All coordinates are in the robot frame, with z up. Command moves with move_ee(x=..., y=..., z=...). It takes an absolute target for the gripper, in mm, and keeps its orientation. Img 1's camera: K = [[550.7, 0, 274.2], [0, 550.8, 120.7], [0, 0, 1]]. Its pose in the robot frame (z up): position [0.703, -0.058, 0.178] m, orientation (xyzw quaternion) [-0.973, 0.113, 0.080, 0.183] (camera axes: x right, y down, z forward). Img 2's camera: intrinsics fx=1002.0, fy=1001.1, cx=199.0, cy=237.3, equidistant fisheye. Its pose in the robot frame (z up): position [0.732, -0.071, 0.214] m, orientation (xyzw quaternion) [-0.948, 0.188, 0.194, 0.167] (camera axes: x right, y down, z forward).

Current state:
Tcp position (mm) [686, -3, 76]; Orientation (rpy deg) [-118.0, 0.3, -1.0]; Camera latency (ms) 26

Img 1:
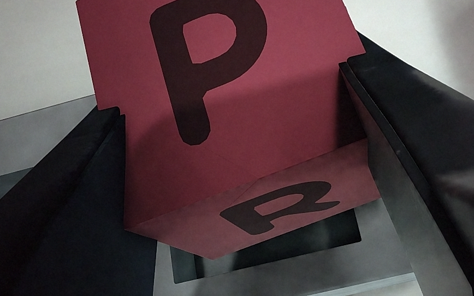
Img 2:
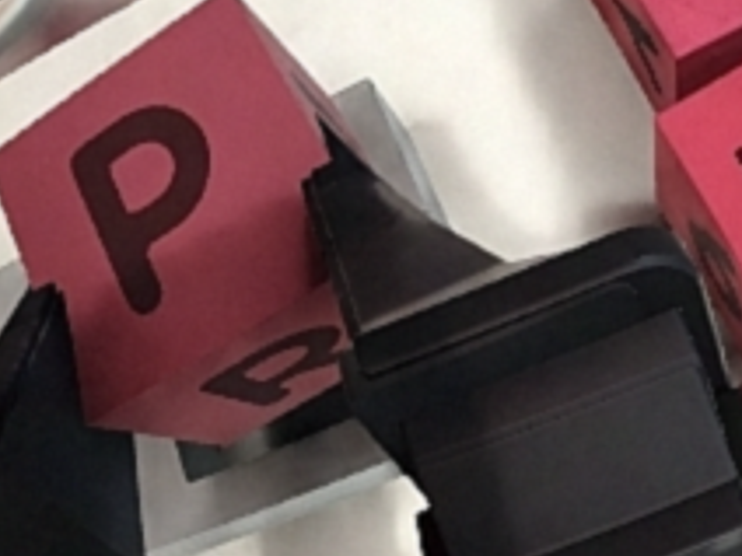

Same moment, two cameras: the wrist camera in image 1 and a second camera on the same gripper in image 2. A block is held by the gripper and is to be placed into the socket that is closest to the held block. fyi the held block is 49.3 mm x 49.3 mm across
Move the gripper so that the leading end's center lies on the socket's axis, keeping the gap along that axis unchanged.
move_ee(x=676, y=-7, z=76)
